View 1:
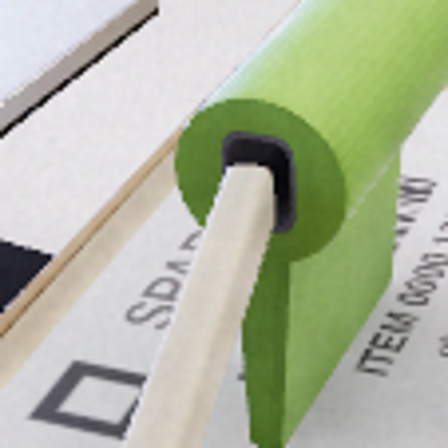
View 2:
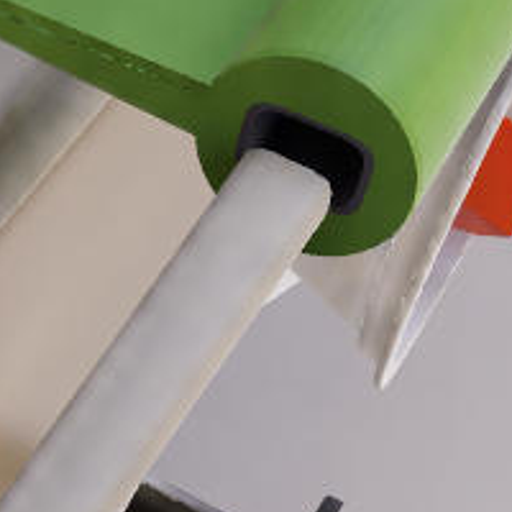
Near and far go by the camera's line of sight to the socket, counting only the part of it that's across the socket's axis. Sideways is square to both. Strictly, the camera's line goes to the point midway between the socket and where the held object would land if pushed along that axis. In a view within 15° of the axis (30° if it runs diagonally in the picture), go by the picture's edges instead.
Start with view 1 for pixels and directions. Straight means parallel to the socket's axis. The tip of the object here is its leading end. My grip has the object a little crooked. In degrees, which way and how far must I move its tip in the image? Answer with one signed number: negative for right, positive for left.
-11°
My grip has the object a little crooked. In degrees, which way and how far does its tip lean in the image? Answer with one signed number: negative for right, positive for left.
11°
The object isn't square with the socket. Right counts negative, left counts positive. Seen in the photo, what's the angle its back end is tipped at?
-11°
